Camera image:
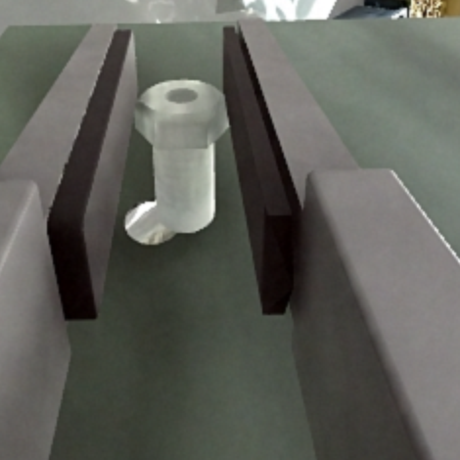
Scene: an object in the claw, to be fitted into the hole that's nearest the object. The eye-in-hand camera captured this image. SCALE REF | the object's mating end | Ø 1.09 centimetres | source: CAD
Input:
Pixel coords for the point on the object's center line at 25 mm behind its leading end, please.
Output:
(181, 95)
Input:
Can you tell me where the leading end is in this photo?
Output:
(185, 214)
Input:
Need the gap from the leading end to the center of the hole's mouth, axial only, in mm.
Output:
3.7 mm
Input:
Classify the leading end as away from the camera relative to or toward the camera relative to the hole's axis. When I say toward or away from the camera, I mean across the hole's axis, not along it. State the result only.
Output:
toward
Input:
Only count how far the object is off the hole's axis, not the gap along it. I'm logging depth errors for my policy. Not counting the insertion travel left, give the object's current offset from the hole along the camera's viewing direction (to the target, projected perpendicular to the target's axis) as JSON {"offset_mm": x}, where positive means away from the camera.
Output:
{"offset_mm": -2.5}
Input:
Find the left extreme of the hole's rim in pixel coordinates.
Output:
(124, 222)
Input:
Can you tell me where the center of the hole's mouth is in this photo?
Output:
(153, 220)
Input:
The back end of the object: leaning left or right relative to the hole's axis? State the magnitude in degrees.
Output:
0°
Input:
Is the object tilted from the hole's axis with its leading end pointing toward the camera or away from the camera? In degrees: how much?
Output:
toward, 9°
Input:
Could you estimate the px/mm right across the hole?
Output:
5.0
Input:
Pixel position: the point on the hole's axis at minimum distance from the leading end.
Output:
(152, 206)
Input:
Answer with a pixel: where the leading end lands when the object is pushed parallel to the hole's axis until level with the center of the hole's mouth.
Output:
(186, 228)
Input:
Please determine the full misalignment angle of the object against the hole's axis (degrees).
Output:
9°
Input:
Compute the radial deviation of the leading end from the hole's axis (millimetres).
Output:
6.8 mm
